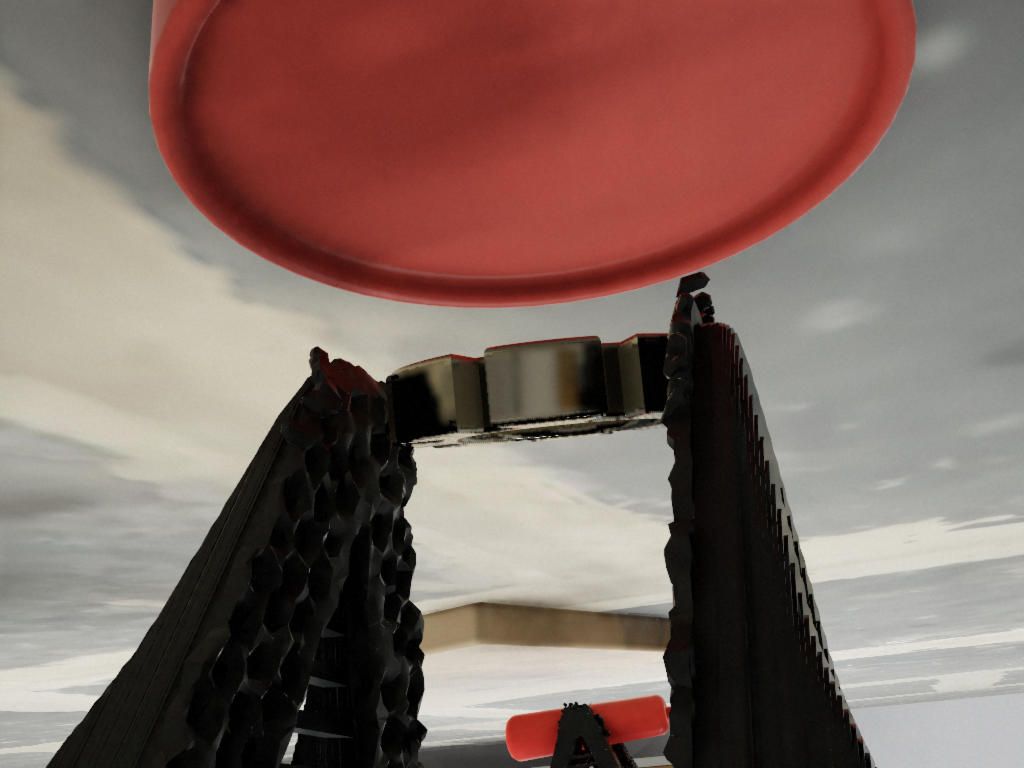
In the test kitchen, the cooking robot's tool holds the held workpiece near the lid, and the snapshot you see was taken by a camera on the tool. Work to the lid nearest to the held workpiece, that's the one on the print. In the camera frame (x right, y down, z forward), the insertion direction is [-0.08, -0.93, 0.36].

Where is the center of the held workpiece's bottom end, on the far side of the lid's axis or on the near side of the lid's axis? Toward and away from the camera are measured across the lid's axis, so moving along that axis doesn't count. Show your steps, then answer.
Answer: Leading end at (555, 362), lid at (534, 152)
Gap along the axis ≈ 31.4 mm
Pushed straight in, it lands at (530, 121)
Its miss has a component of 30.7 px to the near side
Scale that way ≈ 4.75 px/mm
Offset = 30.7 / 4.75 = 6.5 mm
Final answer: Near side
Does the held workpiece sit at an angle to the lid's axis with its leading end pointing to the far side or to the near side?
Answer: Near side
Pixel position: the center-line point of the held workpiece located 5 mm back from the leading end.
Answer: (560, 408)
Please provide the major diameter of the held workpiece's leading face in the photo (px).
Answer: 344 px
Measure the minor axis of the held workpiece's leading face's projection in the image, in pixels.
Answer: 43 px
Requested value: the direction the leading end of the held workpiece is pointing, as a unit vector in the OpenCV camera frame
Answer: [-0.09, -0.99, 0.11]
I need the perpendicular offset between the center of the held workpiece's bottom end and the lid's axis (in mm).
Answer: 6.5 mm
